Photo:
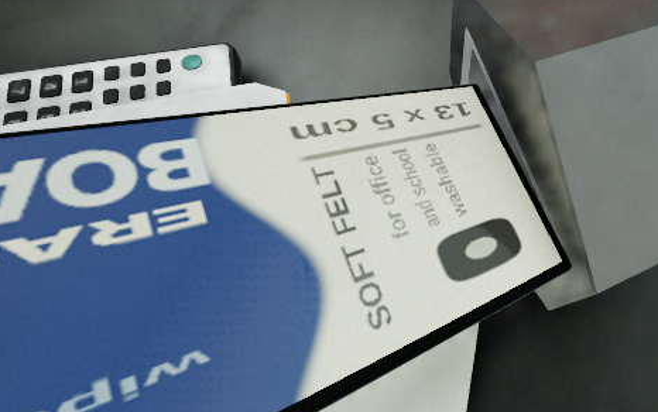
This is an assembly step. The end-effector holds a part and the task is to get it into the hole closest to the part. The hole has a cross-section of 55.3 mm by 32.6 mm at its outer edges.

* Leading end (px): (494, 193)
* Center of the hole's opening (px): (502, 152)
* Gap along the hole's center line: 0.86 cm
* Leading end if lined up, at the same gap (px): (474, 162)
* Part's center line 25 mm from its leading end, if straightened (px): (399, 229)
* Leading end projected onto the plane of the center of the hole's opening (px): (524, 181)
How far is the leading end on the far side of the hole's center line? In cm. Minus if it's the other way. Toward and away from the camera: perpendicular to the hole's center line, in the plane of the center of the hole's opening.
-1.25
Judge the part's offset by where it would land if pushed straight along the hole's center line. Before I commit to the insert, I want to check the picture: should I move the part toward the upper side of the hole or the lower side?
Move it toward the upper side in the picture.
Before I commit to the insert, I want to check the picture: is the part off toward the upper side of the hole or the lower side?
It's off toward the lower side in the picture.
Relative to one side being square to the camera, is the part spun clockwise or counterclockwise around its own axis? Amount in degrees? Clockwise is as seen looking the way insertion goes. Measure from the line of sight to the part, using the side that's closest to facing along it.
14° counterclockwise
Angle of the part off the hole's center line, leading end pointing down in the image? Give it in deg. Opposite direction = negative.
3
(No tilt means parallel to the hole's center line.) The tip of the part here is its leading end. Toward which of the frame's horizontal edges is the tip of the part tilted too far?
Toward the bottom edge
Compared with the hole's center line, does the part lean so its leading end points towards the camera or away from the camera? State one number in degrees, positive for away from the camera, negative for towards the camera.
28
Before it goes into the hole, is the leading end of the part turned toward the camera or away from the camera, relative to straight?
away
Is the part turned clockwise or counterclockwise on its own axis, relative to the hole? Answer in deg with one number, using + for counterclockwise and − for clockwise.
0
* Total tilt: 28°
